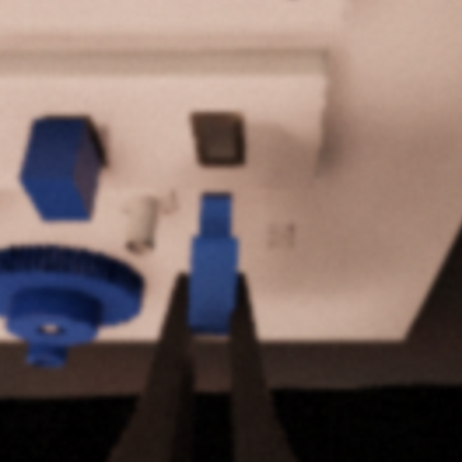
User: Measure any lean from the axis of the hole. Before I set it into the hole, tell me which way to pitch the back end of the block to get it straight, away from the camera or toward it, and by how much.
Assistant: Toward the camera by 8°

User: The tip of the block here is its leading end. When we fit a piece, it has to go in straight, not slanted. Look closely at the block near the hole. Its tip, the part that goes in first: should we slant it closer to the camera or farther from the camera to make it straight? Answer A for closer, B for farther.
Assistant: B

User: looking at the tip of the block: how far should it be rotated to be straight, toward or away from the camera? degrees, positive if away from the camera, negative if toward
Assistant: +8°

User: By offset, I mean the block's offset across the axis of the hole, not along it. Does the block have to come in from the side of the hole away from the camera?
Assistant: No

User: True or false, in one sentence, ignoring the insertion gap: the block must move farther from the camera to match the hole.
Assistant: True, it must move farther from the camera.

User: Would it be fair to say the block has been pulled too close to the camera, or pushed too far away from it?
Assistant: pulled
